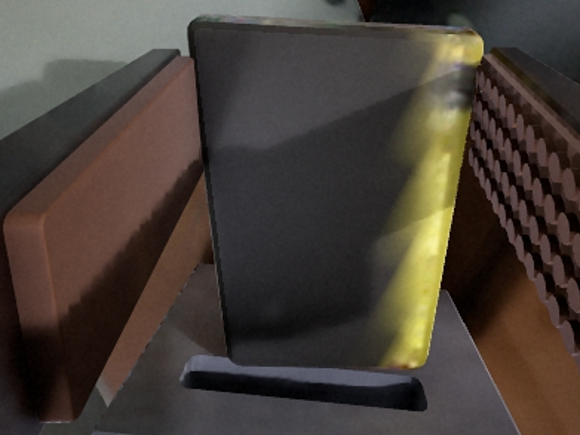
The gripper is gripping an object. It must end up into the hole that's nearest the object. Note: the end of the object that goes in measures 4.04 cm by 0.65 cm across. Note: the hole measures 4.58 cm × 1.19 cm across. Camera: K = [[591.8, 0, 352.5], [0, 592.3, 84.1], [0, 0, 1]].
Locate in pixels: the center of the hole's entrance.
[305, 382]

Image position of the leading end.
[327, 360]

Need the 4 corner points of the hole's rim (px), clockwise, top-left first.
[190, 353], [420, 377], [430, 412], [175, 387]

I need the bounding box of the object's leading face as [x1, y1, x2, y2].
[228, 346, 424, 374]

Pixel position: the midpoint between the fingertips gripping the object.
[336, 109]

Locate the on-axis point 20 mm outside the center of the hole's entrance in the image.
[318, 278]

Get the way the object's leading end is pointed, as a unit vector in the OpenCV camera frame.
[-0.04, 0.96, 0.29]

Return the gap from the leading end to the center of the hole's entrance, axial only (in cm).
0.3

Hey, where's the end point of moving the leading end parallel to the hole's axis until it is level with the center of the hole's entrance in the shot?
[325, 376]

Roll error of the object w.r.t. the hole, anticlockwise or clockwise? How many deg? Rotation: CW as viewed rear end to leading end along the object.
0 degrees

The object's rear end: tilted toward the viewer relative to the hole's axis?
Yes

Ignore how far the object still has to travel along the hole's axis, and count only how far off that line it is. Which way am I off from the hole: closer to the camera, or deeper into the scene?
Deeper into the scene.

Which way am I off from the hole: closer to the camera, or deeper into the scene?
Deeper into the scene.

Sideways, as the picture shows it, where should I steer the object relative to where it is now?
Further left

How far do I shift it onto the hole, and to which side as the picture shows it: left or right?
4 mm to the left
